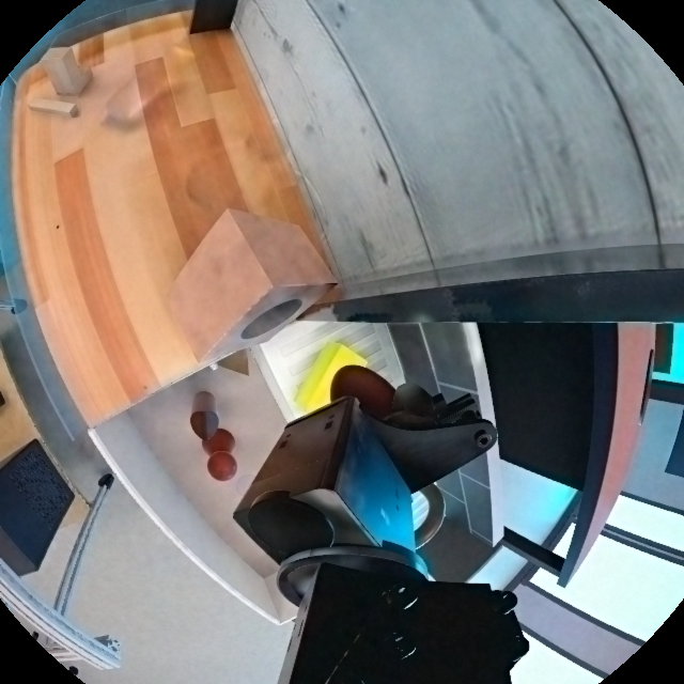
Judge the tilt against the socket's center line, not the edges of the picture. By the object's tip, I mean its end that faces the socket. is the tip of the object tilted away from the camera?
yes
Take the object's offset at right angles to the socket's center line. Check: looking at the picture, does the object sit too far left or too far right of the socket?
Too far right
